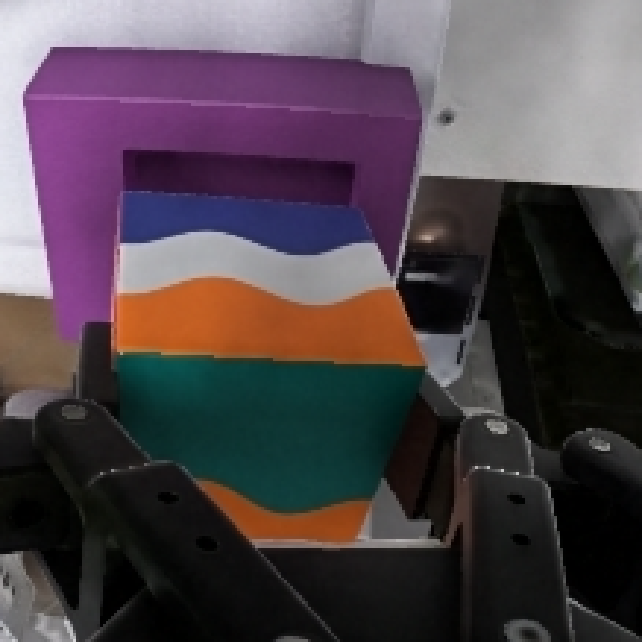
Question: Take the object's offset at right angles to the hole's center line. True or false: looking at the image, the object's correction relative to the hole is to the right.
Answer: True
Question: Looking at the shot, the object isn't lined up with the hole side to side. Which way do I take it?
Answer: Right
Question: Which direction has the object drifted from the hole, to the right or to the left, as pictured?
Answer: It has drifted to the left.
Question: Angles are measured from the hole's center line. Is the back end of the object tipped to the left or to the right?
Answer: right
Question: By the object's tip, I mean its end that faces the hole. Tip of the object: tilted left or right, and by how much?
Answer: Left by 10°
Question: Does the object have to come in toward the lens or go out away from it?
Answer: out
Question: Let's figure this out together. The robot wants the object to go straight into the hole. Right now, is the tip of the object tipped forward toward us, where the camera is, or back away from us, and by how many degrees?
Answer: Back away from us, 7 degrees.
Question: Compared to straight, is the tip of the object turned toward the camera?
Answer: No
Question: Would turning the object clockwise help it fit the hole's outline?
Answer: No.
